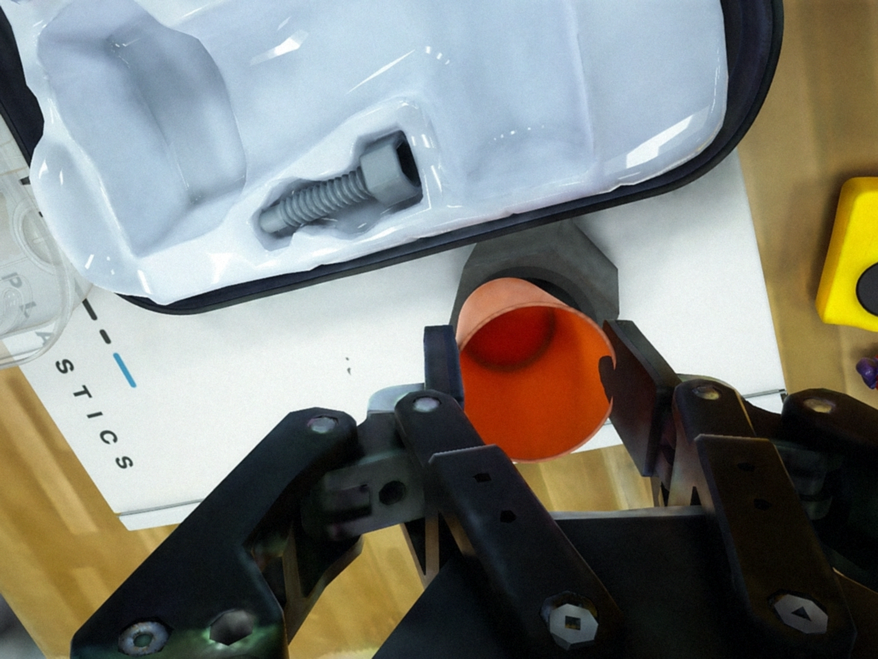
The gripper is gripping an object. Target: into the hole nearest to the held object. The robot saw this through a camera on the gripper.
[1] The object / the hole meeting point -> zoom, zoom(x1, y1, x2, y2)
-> zoom(290, 200, 600, 510)
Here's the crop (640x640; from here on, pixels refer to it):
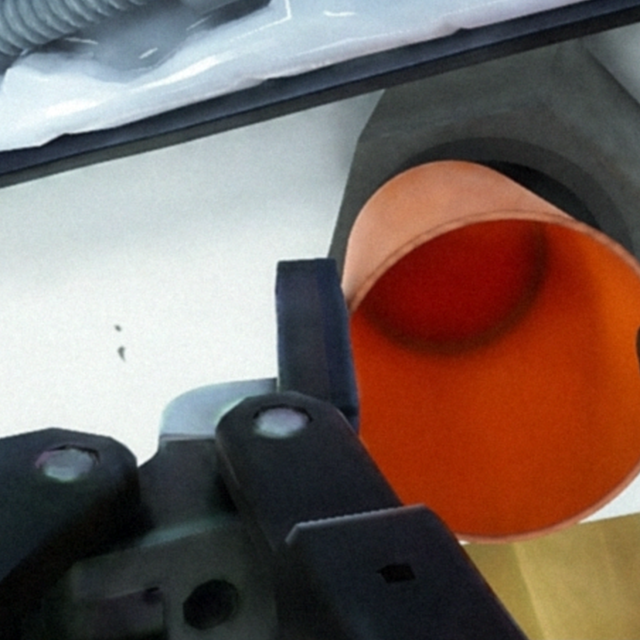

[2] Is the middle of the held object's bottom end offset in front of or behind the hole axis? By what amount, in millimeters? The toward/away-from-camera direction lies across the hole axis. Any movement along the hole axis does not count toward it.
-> 4 mm in front

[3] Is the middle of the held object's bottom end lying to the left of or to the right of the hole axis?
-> Left

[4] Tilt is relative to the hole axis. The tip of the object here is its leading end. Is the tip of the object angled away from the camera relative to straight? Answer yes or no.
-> yes

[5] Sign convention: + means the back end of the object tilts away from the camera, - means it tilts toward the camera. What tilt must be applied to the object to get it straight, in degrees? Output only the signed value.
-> +12
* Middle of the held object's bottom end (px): (445, 256)
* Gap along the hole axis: 7 mm

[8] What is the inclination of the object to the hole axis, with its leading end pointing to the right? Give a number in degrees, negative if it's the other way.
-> -13

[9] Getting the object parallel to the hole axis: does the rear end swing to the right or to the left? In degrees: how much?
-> 13 degrees left
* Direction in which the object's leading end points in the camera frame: [-0.04, -0.29, 0.96]
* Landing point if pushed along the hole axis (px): (451, 238)
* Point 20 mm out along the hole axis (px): (475, 330)
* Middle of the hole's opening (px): (489, 270)
